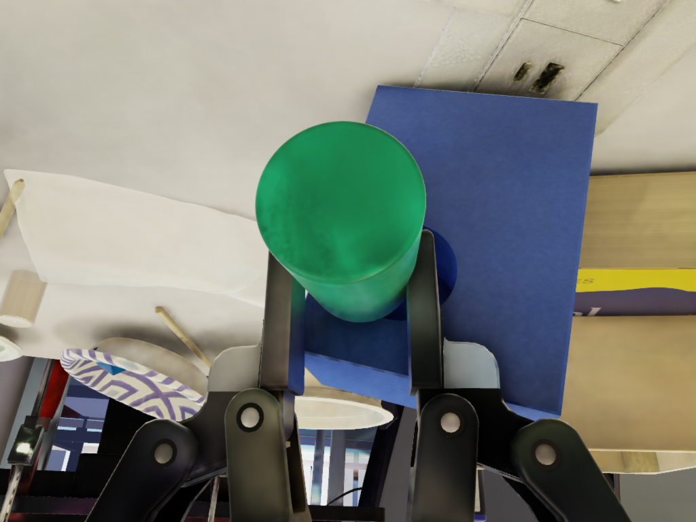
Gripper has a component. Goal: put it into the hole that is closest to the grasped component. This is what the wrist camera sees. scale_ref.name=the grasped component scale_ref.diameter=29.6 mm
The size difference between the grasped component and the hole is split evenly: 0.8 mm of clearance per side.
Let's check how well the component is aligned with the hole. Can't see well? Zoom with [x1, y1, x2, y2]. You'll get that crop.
[140, 20, 570, 450]
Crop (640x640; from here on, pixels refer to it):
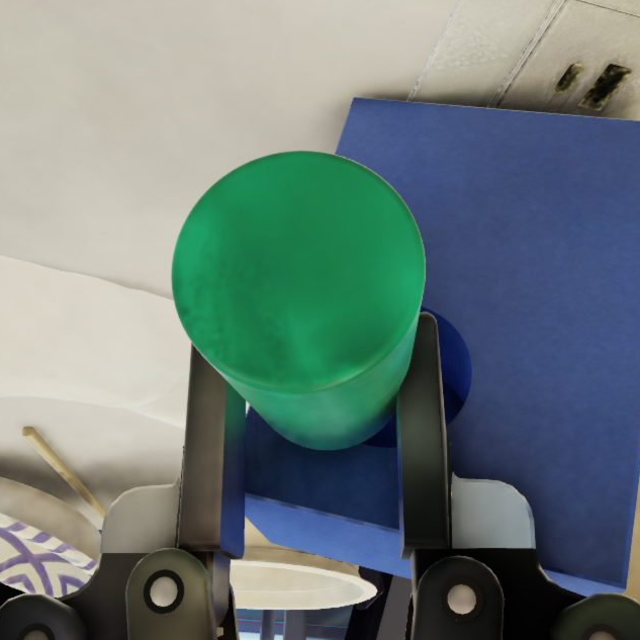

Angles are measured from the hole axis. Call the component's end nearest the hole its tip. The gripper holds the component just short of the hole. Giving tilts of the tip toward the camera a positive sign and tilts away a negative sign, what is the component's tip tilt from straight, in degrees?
-14.3°

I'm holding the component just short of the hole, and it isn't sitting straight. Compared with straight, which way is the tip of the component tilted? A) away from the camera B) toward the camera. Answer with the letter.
A
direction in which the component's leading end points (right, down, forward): [0.09, 0.22, 0.97]
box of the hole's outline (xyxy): [311, 302, 472, 447]
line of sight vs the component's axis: 12.5°
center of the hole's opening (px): (390, 371)
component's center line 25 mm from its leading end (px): (317, 339)
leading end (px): (328, 372)
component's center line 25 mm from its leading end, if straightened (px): (303, 306)
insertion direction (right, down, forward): [0.18, 0.44, 0.88]

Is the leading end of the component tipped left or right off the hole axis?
left

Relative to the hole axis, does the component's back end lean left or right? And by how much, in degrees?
1.9° right
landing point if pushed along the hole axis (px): (332, 385)
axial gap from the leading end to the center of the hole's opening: 6.0 mm
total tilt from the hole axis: 14.5°
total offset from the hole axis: 11.5 mm
